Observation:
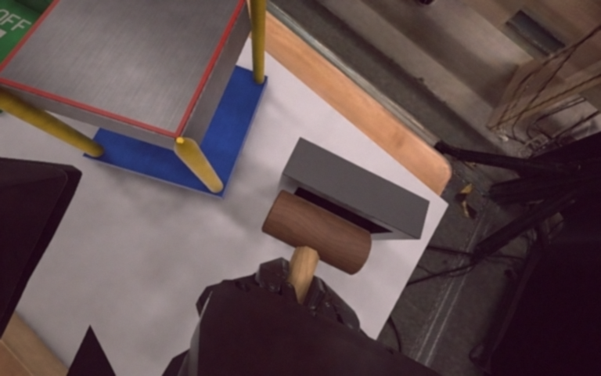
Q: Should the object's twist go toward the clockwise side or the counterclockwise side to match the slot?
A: clockwise
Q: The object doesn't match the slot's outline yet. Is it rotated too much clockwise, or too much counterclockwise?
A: It's rotated too much counterclockwise.
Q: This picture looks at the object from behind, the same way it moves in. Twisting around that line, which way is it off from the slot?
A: Counterclockwise.
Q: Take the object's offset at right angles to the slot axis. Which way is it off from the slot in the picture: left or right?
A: Left
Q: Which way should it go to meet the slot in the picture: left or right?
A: Right
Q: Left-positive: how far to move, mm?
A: -11 mm
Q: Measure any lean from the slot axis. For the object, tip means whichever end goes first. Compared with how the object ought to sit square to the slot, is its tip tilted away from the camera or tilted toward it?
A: Away from the camera
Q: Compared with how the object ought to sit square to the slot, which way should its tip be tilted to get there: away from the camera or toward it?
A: Toward it
